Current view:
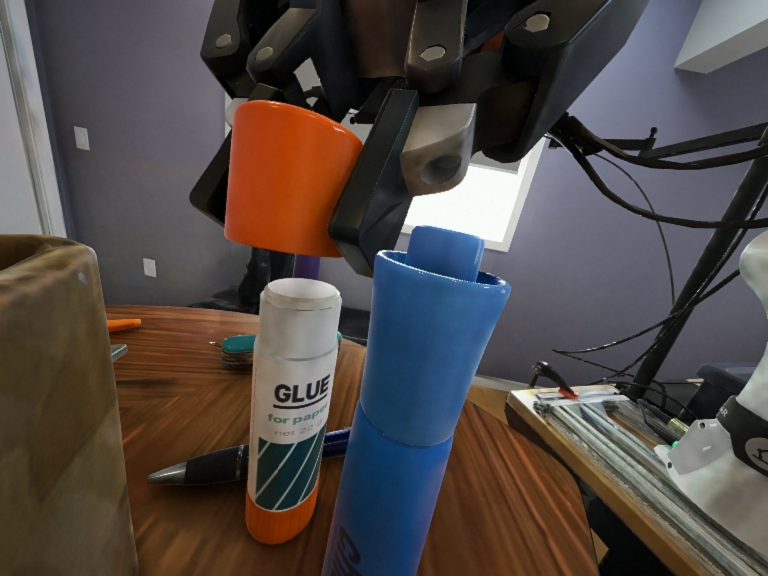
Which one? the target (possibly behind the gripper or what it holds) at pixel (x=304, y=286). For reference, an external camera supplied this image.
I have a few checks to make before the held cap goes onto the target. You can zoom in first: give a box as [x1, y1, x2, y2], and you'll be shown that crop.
[10, 30, 410, 430]
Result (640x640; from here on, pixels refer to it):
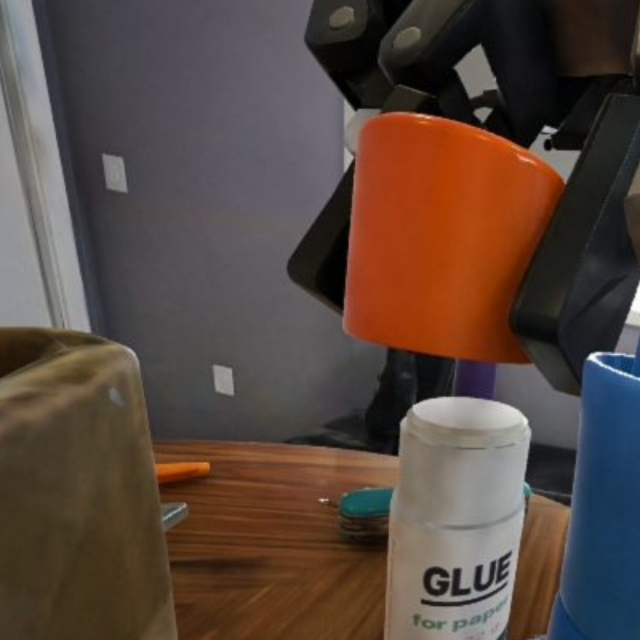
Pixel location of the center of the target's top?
(471, 410)
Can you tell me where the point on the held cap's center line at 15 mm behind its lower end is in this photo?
(461, 241)
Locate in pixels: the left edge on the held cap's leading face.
(343, 328)
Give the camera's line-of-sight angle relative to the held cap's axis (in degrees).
84
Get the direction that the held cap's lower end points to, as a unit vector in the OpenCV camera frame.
[-0.19, 0.96, 0.20]
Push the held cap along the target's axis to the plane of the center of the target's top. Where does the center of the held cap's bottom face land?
(443, 435)
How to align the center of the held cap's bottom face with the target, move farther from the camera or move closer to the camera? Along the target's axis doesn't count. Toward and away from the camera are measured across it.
Farther
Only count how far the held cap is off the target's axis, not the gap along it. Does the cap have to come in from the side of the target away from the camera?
No
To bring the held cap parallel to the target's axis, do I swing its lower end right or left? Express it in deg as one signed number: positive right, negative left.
2
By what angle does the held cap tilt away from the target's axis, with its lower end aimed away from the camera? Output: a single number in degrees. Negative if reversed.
-3
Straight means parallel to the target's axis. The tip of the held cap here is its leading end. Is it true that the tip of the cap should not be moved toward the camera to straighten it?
Yes
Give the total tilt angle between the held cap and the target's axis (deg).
4
